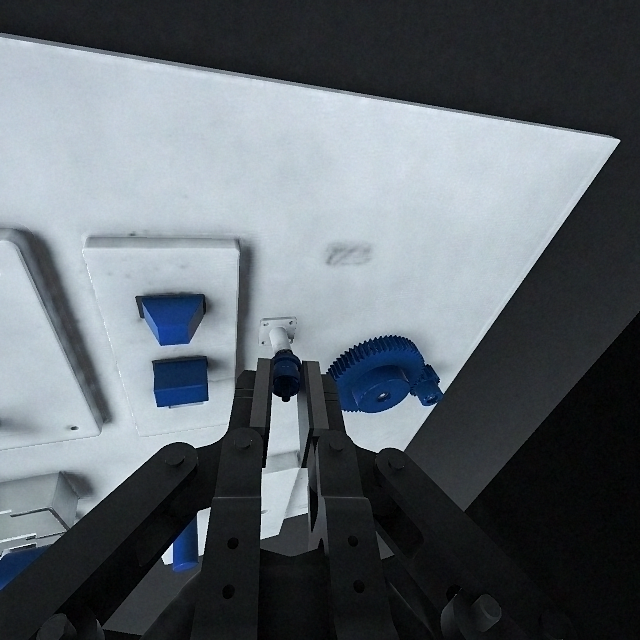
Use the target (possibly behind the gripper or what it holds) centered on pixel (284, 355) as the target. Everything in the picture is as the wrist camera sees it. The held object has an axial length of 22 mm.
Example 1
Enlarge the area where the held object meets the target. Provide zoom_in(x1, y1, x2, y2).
zoom_in(230, 340, 330, 440)
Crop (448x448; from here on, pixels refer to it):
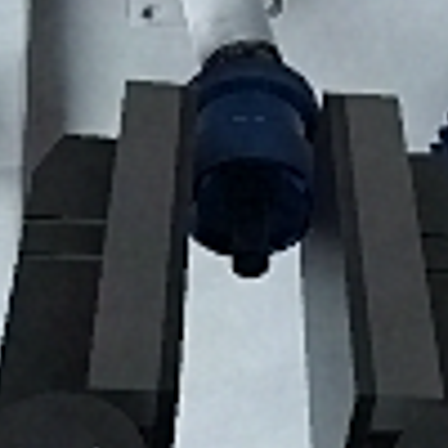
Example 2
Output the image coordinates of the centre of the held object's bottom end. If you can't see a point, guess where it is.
[247, 108]
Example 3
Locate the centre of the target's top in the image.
[242, 71]
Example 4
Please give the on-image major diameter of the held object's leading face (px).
142
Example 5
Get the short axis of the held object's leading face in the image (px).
107
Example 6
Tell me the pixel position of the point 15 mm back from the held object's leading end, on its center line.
[249, 213]
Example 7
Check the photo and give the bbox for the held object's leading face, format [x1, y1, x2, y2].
[176, 53, 317, 160]
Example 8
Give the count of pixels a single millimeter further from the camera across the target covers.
6.2
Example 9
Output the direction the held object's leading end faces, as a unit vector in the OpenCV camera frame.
[-0.10, -0.56, 0.83]
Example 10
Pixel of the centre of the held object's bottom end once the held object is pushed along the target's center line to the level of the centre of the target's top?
[243, 93]
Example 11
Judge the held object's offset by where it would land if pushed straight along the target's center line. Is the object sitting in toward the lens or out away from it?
out
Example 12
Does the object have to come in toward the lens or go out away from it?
in
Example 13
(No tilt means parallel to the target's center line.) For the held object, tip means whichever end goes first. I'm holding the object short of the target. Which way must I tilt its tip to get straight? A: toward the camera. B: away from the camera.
A
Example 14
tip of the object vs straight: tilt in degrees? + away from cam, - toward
+12°
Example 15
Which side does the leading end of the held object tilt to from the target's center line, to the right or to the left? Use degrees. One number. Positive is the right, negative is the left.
9
